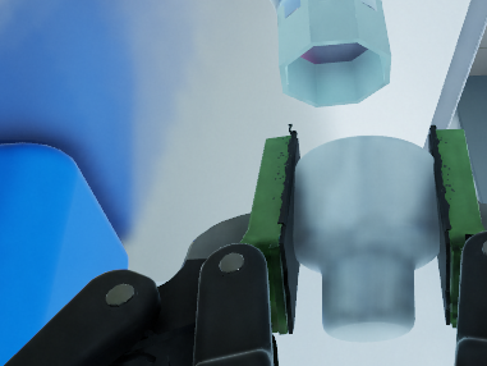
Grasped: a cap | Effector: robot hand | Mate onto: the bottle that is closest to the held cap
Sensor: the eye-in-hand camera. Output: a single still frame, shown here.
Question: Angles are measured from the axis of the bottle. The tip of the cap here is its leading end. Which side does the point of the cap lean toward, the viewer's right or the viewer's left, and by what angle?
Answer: The viewer's right, 6°
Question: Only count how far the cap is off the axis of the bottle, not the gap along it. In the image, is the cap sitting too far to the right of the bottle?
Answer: Yes
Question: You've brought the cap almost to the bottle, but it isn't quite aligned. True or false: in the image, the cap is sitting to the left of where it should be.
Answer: False
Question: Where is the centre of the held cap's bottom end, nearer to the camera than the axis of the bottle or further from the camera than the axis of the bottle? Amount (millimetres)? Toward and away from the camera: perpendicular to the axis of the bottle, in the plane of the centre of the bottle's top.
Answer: 13.6 mm further
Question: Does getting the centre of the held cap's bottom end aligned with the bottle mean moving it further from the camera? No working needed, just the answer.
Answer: no
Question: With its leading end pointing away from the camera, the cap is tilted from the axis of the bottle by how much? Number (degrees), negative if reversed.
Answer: -1
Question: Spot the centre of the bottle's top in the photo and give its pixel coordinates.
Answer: [336, 75]
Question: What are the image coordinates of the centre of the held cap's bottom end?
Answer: [366, 167]
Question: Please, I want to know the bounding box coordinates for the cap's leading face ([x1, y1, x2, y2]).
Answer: [295, 132, 436, 197]
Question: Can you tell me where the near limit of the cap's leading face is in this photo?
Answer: [363, 132]
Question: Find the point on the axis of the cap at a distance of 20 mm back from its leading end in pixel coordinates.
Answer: [367, 252]
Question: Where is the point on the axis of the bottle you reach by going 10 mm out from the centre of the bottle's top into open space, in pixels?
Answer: [339, 109]
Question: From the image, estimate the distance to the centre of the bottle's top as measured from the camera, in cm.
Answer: 15.0 cm
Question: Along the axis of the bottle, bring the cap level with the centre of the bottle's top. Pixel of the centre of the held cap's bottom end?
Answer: [358, 103]
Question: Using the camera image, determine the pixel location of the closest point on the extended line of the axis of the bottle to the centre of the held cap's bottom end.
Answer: [343, 142]
